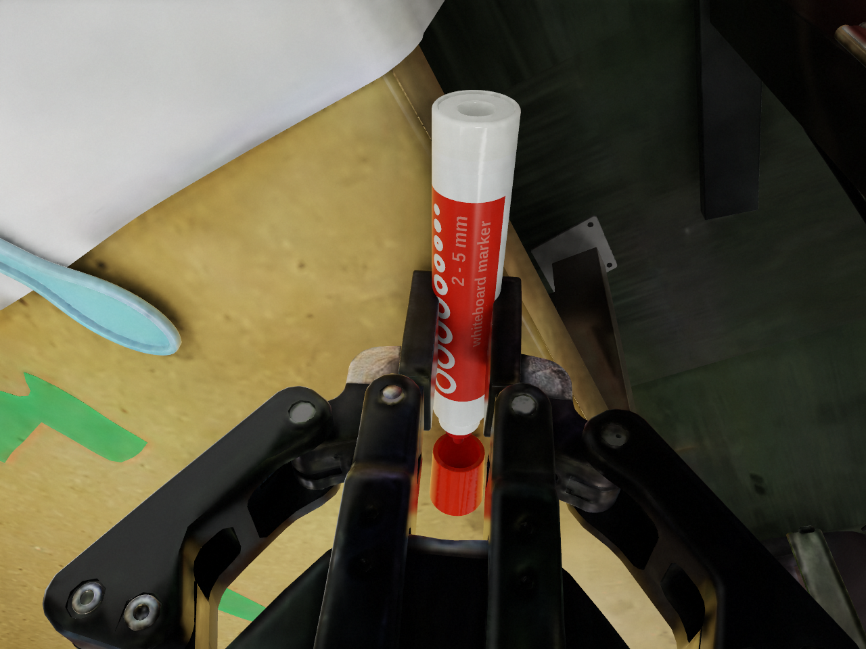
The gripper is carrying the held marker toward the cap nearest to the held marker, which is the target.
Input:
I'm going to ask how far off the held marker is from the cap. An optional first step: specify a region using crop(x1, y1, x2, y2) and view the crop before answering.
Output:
crop(400, 350, 550, 500)
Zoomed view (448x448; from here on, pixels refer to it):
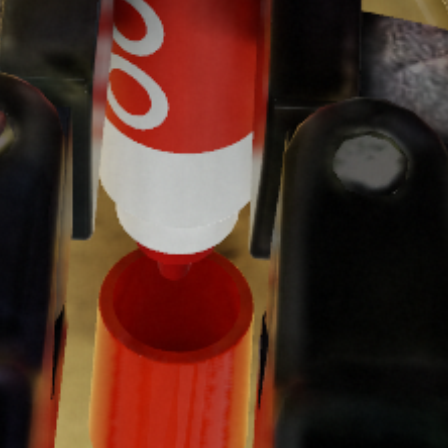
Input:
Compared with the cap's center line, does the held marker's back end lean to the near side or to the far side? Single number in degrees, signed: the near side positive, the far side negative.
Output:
1
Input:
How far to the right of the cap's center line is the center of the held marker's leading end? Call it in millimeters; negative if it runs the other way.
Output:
-0.5
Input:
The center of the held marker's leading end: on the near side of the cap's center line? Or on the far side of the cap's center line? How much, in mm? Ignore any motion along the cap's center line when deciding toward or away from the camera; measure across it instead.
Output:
Far side, 2.0 mm
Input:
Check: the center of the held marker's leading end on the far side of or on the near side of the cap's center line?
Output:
Far side
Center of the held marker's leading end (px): (173, 268)
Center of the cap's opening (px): (176, 300)
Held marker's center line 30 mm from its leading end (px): (184, 68)
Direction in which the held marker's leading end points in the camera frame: [-0.01, 0.76, 0.66]
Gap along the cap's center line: 2.8 mm
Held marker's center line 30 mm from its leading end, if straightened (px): (187, 65)
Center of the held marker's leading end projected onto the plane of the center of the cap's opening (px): (172, 285)
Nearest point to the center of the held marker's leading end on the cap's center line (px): (177, 282)
